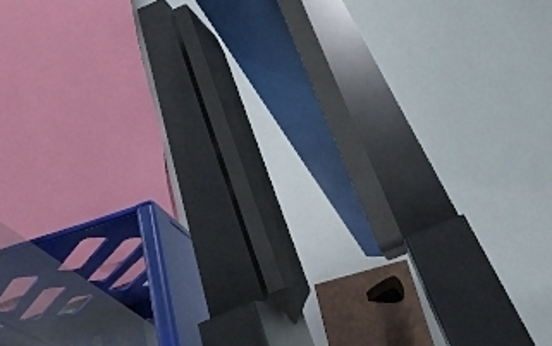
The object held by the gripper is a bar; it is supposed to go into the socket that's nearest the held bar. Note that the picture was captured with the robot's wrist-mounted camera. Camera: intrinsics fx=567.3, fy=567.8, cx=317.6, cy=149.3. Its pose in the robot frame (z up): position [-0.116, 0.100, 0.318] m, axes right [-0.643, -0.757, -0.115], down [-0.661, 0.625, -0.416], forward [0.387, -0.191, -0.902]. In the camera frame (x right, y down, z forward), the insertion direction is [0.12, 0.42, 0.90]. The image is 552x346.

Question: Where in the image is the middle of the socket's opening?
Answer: (385, 291)
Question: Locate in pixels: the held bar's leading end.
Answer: (379, 249)
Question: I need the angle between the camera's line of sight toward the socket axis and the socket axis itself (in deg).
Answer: 11°
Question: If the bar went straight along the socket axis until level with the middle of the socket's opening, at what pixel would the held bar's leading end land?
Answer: (380, 265)
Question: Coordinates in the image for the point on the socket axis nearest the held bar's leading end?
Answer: (384, 278)
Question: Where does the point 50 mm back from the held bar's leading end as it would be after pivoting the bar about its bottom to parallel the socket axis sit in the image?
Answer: (376, 213)
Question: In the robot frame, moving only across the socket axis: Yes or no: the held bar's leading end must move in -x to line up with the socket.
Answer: yes
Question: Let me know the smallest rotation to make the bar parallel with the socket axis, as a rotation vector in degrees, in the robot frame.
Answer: [6, -3, 0]
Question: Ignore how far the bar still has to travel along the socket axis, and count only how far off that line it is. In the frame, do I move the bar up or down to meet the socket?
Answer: down
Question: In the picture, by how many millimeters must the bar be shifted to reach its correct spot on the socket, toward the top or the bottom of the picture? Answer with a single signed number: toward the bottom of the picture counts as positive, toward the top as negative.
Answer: +12.8 mm
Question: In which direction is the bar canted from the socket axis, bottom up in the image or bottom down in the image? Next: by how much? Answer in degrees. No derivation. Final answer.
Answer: up, 1°
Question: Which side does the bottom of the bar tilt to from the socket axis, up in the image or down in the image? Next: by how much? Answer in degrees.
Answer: up, 1°
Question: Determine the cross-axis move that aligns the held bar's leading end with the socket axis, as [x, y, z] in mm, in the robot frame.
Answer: [-10.9, 6.9, 0.0]
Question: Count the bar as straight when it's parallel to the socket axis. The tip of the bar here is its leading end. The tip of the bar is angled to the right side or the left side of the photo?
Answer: It is angled to the right side.
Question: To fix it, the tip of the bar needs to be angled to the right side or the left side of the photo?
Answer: It needs to be angled to the left side.
